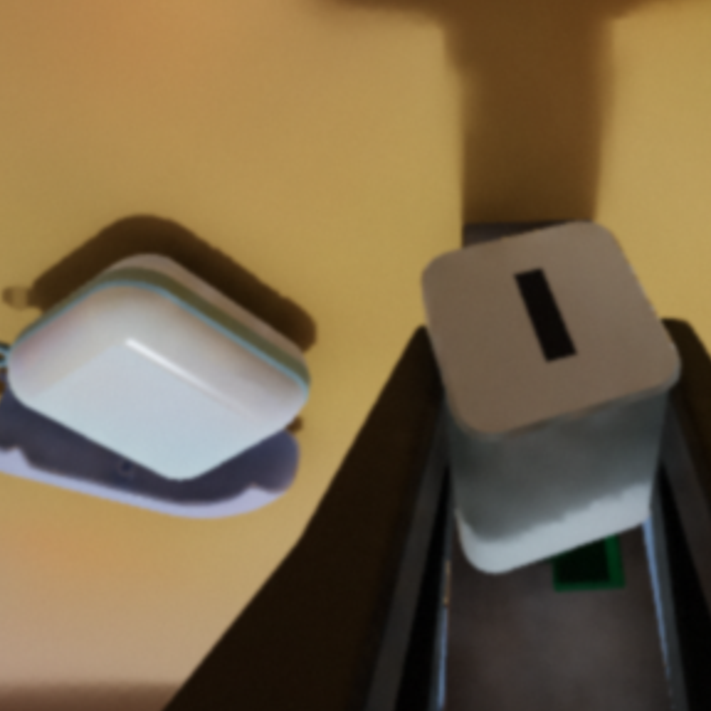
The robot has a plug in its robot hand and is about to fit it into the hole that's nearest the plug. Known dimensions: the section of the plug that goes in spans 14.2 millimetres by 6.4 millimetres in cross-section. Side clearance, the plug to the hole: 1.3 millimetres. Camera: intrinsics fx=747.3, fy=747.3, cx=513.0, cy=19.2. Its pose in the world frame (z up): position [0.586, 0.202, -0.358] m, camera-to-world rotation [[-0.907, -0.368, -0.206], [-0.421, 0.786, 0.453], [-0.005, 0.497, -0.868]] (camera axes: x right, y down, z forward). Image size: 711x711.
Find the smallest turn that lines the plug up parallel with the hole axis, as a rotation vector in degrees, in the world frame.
[1, 0, 0]
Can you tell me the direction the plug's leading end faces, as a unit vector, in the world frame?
[-0.42, 0.91, -0.01]
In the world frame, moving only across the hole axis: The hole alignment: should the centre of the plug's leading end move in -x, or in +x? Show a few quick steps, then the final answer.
Move right ≈ 6.6 mm, along [-0.90, -0.42, 0.10]
Move away from the camera ≈ 0.4 mm, along [-0.09, -0.04, -0.99]
x: 6.6 × -0.9 + 0.4 × -0.09 = -6.0 mm
Final answer: -x
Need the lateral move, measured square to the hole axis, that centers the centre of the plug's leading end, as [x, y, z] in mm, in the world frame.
[-6.0, -2.8, 0.3]
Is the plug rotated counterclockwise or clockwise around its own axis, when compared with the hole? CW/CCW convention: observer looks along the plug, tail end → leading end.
counterclockwise
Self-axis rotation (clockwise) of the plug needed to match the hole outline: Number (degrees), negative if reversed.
14
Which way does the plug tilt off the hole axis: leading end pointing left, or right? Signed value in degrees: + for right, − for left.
0
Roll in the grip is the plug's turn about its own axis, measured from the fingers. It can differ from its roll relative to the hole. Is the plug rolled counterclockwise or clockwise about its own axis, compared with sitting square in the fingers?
counterclockwise
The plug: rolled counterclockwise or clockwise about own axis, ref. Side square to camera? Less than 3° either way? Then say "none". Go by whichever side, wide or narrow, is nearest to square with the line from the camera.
counterclockwise
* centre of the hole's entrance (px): x=582, y=517
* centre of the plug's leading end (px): x=537, y=511
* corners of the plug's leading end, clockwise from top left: x=507, y=469, x=539, y=459, x=570, y=557, x=534, y=569
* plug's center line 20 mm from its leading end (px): x=540, y=432
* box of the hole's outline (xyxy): [548, 458, 621, 583]
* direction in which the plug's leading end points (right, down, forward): [0.00, 0.86, 0.51]
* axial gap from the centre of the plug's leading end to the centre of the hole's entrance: 1.0 mm
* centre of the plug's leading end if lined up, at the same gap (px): x=582, y=513
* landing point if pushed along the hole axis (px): x=537, y=515
